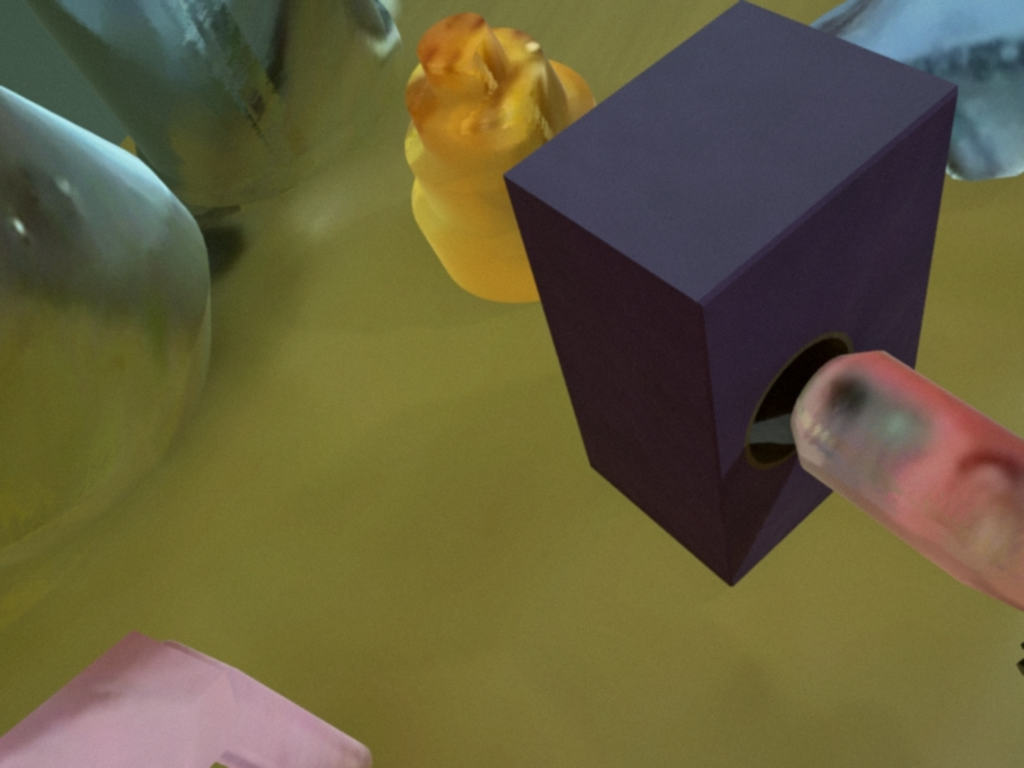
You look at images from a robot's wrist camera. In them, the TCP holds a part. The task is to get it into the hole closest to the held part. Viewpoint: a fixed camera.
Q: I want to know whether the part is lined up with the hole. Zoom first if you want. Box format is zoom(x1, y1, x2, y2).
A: zoom(614, 220, 1024, 630)
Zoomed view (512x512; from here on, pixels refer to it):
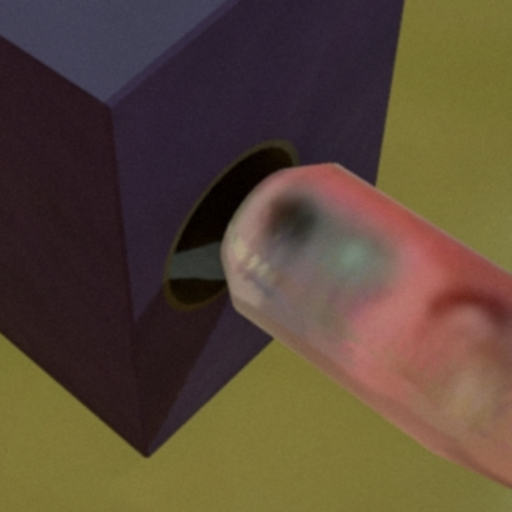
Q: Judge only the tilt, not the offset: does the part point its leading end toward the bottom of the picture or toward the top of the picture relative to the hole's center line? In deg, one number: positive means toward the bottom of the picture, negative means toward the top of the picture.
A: -1
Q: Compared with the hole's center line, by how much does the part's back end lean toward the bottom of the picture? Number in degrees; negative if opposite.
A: 1
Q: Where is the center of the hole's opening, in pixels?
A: [233, 226]
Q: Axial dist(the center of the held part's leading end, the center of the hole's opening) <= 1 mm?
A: No
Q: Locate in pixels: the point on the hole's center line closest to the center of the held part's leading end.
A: [252, 240]
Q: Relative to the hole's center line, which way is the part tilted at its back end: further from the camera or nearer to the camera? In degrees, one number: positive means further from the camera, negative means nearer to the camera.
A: 0
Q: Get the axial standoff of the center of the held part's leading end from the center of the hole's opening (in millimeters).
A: 3.2 mm
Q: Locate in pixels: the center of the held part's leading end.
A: [259, 218]
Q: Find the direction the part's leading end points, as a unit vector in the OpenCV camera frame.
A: [-0.60, -0.54, 0.58]
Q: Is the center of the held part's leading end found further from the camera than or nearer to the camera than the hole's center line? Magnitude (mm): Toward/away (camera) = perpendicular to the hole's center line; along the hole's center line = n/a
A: Nearer, 2.6 mm
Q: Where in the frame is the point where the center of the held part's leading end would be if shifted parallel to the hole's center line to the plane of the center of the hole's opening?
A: [239, 205]
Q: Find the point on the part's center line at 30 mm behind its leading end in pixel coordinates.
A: [468, 364]
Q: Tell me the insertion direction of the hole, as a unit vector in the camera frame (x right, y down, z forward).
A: [-0.62, -0.53, 0.58]
